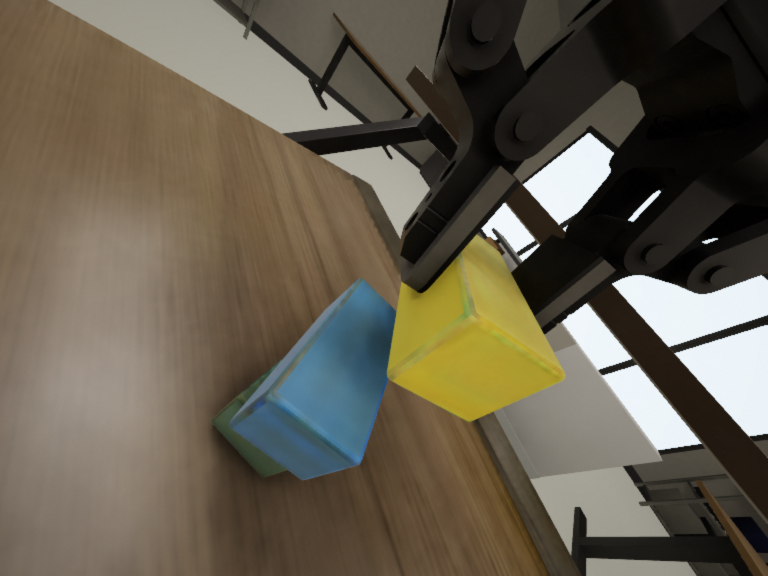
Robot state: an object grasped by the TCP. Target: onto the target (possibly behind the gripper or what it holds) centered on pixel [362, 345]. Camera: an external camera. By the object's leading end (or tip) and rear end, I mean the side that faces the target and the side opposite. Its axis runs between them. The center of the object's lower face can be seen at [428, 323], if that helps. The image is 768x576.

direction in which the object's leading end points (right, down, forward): [-0.55, 0.63, 0.54]
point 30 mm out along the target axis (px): [430, 298]

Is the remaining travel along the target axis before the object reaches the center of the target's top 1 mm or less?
no
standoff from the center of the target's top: 15.1 mm
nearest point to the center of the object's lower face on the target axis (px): [393, 324]
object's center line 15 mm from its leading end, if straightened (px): [463, 302]
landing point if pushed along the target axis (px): [400, 341]

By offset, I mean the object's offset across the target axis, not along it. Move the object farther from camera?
No

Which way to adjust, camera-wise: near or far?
Near.

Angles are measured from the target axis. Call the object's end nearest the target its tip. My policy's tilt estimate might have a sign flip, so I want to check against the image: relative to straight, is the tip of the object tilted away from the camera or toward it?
The tip is tilted away from the camera.

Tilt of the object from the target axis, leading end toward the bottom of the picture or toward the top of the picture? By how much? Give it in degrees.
7° down

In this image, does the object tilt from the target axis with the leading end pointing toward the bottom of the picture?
yes

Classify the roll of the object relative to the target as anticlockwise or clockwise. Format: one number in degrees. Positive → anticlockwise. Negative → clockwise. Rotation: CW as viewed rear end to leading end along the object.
+9

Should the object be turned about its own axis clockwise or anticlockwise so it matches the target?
clockwise

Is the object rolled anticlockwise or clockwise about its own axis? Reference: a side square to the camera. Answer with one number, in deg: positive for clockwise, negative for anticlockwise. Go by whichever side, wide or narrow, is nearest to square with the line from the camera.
-31
